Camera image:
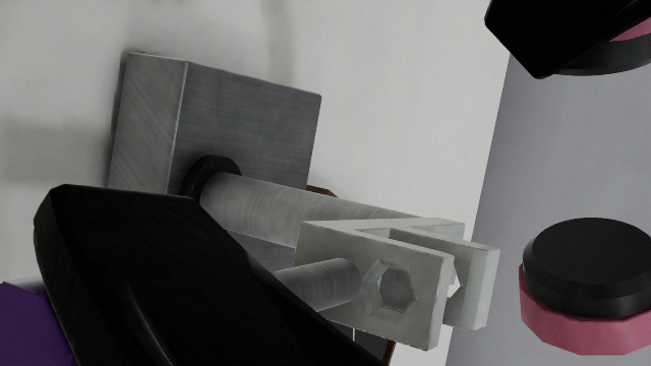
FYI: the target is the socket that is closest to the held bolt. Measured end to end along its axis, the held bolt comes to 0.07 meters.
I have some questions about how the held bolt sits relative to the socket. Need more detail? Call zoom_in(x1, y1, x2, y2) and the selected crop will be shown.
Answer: zoom_in(250, 176, 440, 366)
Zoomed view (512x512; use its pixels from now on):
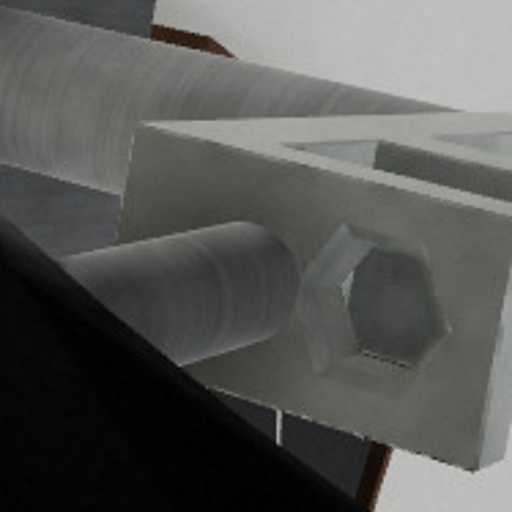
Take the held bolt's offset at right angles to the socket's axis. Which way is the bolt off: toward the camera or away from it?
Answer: Away from the camera, 2.0 mm.
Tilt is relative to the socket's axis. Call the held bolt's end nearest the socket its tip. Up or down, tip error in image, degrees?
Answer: Up 2°
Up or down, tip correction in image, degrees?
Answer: Down 2°
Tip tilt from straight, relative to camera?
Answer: 2° toward the camera.
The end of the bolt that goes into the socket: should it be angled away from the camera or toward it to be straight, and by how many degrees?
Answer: Away from the camera, 2°
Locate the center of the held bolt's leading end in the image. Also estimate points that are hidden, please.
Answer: (265, 276)
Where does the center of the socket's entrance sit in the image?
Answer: (369, 309)
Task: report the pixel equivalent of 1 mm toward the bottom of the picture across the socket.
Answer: 14.3
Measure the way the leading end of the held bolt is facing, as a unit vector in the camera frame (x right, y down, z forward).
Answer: [0.51, -0.02, 0.86]
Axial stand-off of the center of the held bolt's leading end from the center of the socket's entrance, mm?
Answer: 10.4 mm
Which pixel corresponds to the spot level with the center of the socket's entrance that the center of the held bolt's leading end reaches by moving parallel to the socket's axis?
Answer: (334, 264)
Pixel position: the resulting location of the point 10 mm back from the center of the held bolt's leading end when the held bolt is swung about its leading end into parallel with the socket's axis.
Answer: (191, 289)
